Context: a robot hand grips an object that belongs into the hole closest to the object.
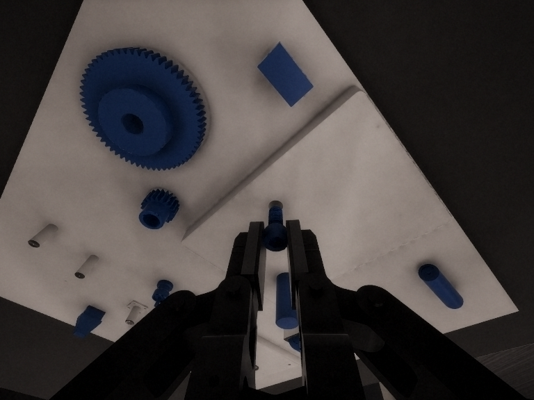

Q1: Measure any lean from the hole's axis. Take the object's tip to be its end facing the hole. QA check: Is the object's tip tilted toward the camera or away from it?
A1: The tip is tilted 4° away from the camera.
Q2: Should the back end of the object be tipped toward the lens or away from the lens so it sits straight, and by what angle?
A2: Away from the lens, 4°
